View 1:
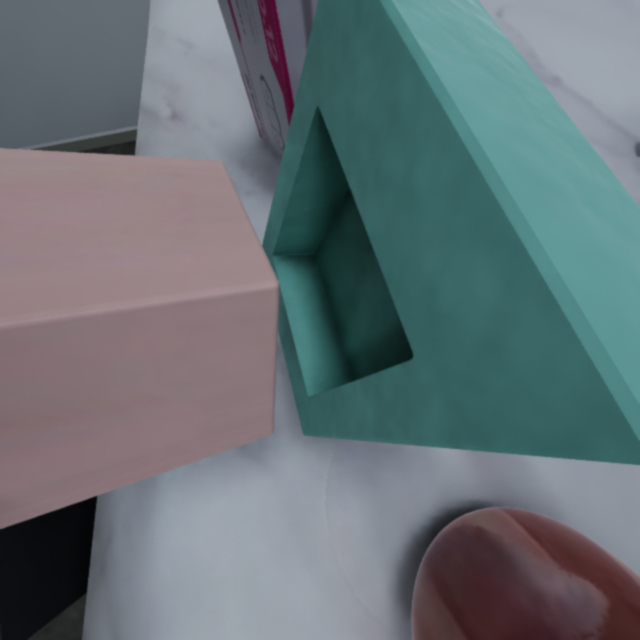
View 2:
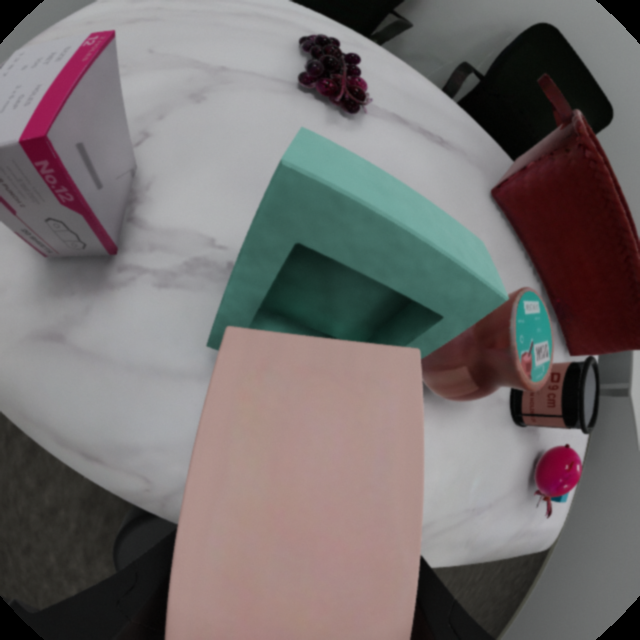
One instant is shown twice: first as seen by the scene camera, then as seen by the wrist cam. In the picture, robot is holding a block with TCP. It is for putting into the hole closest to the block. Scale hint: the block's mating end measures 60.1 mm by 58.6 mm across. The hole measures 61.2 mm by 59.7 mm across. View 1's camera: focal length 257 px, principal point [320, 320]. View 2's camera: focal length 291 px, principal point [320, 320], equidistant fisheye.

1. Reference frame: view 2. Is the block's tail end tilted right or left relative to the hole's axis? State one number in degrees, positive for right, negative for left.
0
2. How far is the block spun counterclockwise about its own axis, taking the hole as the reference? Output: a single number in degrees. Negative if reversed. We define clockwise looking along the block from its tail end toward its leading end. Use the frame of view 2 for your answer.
24
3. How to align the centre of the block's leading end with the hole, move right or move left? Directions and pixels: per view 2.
right
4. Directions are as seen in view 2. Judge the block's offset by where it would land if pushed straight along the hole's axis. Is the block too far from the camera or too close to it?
Too far from the camera, by 7.7 mm.
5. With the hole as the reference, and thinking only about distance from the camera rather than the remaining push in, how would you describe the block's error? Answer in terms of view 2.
Further from the camera than the target
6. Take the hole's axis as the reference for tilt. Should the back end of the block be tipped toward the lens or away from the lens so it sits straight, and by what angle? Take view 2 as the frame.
Toward the lens, 3°
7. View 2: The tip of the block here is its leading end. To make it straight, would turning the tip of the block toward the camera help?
No
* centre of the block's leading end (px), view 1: [249, 300]
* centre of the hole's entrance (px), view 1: [311, 284]
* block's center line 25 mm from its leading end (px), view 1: [153, 314]
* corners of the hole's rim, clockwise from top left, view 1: [317, 103], [417, 360], [308, 397], [272, 255]
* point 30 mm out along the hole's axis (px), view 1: [201, 293]
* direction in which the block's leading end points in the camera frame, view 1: [0.91, -0.18, 0.37]
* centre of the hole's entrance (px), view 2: [336, 329]
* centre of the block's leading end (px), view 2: [319, 376]
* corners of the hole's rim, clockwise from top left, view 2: [296, 242], [446, 317], [358, 378], [241, 338]
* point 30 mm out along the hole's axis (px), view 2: [330, 400]
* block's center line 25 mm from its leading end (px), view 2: [311, 440]
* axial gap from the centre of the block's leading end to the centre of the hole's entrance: 17.3 mm
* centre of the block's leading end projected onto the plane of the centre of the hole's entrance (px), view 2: [323, 339]
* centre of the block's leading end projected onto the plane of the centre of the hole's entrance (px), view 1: [302, 295]
